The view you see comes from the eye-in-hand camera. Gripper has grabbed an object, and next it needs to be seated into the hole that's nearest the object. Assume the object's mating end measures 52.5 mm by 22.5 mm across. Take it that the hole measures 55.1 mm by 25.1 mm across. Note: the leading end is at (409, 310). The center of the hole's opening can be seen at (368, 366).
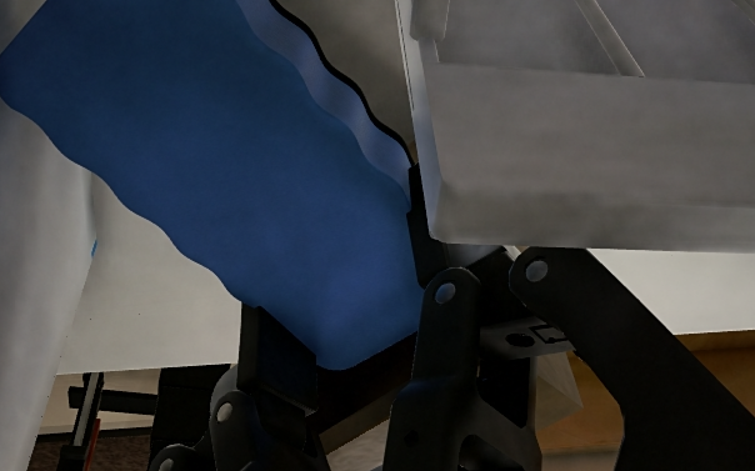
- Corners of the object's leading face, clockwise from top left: (350, 320), (475, 245), (481, 298), (343, 374)
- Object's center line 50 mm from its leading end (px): (279, 182)
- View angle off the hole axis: 54 degrees
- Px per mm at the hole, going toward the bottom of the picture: 3.6
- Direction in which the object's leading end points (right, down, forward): [0.62, 0.61, 0.48]
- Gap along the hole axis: 3.3 mm
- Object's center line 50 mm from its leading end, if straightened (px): (264, 211)
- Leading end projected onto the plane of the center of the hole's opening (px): (417, 315)
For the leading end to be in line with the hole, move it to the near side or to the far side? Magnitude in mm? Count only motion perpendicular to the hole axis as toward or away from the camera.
Far side, 6.8 mm
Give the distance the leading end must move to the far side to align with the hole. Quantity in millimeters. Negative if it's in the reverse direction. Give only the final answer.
+6.8
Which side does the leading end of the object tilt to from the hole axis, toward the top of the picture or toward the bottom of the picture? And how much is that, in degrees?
Down, 9 degrees
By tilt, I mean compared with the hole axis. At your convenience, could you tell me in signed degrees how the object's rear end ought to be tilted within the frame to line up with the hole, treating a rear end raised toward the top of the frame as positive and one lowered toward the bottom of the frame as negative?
-9°
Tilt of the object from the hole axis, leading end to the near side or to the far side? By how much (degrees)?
Near side, 5 degrees
